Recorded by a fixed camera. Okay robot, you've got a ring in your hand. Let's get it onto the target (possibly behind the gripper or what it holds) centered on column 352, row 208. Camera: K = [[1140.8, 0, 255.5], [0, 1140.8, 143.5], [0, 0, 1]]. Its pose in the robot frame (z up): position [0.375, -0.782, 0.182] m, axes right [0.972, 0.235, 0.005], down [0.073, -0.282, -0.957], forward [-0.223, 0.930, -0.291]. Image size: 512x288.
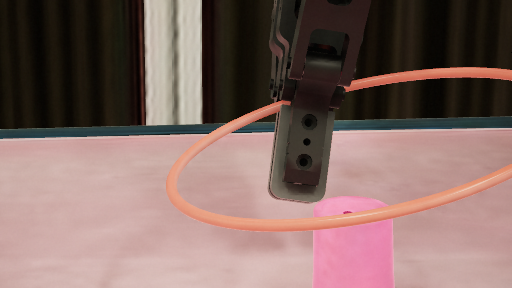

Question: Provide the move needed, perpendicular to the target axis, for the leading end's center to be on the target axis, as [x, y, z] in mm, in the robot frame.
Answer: [-2.5, -10.2, 0.0]
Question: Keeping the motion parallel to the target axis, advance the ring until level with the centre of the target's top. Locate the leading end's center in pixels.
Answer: (364, 199)
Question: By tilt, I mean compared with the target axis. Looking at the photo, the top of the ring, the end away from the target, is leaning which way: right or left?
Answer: left
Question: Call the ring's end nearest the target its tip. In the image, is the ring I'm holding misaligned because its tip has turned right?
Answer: Yes
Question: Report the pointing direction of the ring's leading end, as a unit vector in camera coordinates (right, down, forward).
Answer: [0.23, 0.93, 0.30]
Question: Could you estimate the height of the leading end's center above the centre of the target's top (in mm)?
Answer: 20.9 mm
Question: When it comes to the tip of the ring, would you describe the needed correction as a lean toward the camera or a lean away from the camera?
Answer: Toward
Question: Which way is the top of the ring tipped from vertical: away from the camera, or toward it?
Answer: toward
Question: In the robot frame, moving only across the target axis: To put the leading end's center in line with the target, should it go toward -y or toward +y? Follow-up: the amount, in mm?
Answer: -y, 10.2 mm
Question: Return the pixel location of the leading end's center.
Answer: (366, 144)
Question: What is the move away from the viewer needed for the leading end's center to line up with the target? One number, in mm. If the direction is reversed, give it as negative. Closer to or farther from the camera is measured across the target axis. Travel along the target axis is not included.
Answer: -9.8
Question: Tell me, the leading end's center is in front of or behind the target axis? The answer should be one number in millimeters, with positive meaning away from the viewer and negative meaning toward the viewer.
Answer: 9.8
